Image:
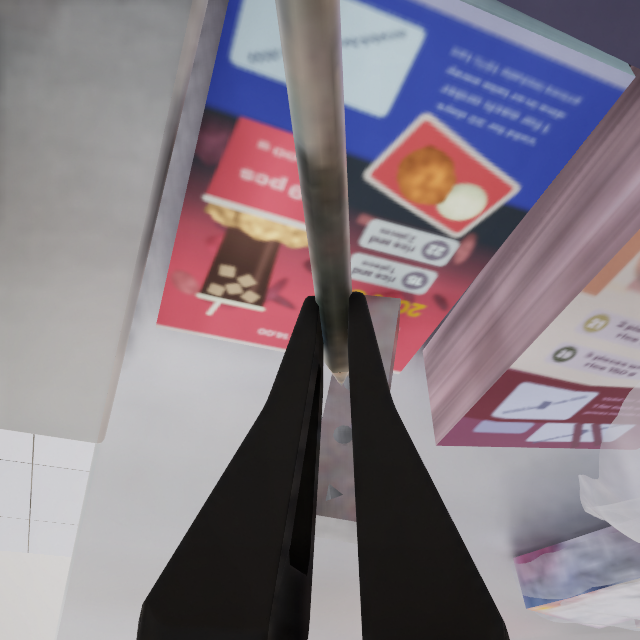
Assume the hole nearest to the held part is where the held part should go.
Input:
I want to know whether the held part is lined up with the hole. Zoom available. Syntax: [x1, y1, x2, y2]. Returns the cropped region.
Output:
[210, 290, 400, 480]
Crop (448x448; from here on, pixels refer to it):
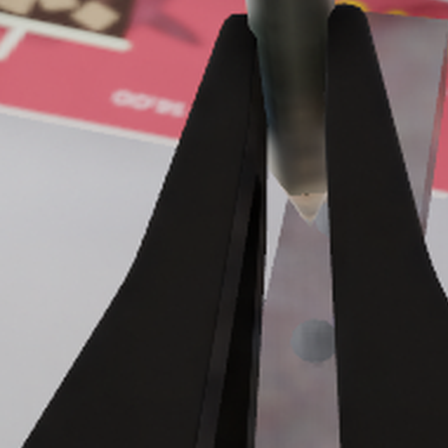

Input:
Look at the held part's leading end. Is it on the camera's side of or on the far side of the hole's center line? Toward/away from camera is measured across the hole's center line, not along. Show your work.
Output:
Leading end at (310, 227), hole at (315, 340)
Gap along the axis ≈ 19.2 mm
Pushed straight in, it lands at (316, 303)
Its miss has a component of 36.6 px away from the camera
Scale that way ≈ 6.68 px/mm
Offset = 36.6 / 6.68 = 5.5 mm
=> far side

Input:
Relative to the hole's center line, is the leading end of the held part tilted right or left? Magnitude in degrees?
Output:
0 degrees

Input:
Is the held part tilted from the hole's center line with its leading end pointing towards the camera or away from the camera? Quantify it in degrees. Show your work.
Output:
If it were straight, the held part would be seen about 32° from end-on
It's seen about 26° from end-on
Its rear end leans 32 - 26 = 6° towards the camera, so its leading end points away from the camera
=> away, 6 degrees

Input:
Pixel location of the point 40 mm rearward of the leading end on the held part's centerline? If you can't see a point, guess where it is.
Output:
(295, 51)

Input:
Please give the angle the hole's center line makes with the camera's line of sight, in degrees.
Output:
28 degrees

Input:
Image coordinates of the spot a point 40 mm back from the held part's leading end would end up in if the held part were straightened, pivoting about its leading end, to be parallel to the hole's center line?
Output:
(295, 17)

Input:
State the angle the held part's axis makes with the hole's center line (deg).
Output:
6 degrees
